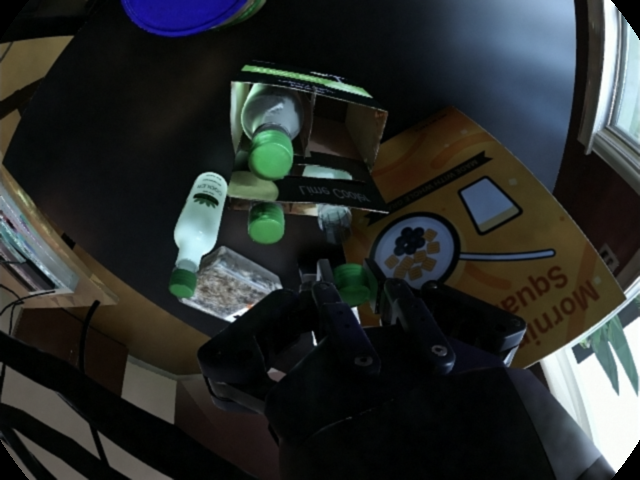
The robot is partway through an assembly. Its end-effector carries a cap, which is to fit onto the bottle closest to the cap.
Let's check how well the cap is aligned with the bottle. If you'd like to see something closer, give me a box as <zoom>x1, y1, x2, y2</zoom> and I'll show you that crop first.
<zoom>310, 220, 430, 340</zoom>
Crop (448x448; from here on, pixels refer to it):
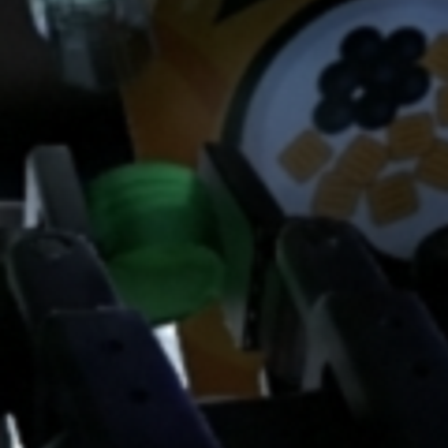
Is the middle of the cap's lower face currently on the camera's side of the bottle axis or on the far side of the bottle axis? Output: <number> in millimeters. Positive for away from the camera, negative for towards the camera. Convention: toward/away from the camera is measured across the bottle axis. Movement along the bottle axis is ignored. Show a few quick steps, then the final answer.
Leading end at [139, 208], bottle at [106, 54]
Gap along the axis ≈ 31.0 mm
Pushed straight on, it lands at [110, 79]
Its miss has a component of 24.8 px away from the camera
Scale that way ≈ 3.52 px/mm
Offset = 24.8 / 3.52 = 7.0 mm
=> 7.0
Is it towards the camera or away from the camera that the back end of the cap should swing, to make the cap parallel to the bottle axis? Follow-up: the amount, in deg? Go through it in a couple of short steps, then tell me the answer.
Leading end at [139, 208]
10 mm back along its center line: [148, 254]
If it were straight, that would be at [150, 256]
The difference has a component of 2.7 px towards the camera
At about 3.05 px/mm, that's 2.7 / 3.05 = 0.9 mm
Its back end leans asin(0.9 / 10) = 5° that way, so its leading end points away from the camera
=> away, 5°
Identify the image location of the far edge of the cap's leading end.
[148, 251]
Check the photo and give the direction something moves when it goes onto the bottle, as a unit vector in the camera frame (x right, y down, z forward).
[-0.12, -0.72, 0.68]
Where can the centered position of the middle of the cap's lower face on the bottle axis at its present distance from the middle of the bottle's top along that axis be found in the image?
[135, 185]
